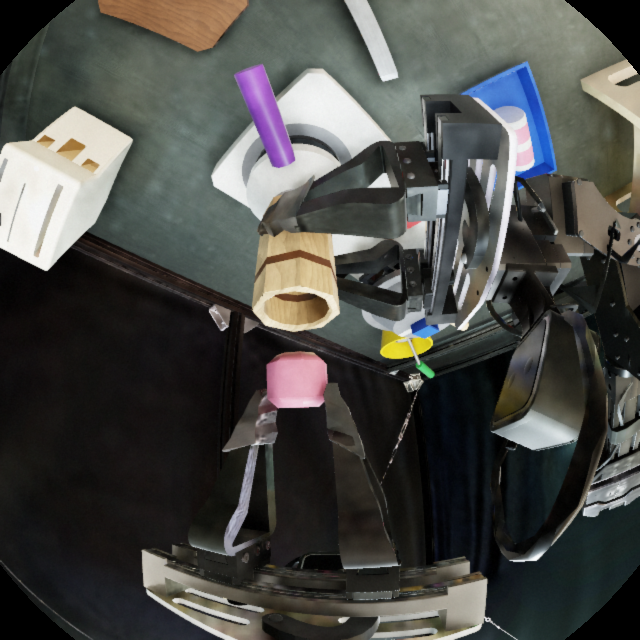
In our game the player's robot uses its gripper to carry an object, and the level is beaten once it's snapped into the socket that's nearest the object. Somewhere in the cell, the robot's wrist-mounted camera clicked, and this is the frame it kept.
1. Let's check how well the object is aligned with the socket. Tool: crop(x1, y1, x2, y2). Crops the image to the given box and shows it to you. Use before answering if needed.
crop(210, 250, 400, 440)
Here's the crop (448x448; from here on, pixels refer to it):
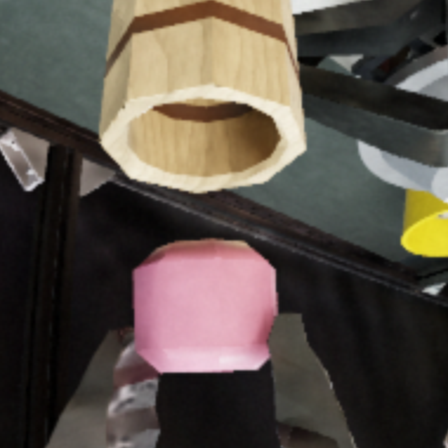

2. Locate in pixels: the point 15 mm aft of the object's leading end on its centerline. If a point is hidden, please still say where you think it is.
(207, 321)

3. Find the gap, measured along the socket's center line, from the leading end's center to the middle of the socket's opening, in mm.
22.6

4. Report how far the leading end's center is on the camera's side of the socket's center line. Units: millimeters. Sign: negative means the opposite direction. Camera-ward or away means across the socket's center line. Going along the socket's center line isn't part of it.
-2.9

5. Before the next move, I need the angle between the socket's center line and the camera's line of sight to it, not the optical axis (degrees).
59

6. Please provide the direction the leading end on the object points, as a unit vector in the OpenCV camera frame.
[-0.05, -0.95, 0.31]

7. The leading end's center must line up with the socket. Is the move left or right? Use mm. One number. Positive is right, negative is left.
0.0

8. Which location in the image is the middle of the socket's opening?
(203, 146)

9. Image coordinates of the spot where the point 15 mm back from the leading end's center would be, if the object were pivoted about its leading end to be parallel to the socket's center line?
(205, 319)

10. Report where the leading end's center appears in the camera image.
(204, 248)

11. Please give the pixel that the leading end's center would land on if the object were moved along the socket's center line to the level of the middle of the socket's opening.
(203, 153)

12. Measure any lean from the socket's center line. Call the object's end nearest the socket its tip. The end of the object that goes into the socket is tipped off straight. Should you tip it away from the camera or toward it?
away

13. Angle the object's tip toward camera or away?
away

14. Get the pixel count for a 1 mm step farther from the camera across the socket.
2.4
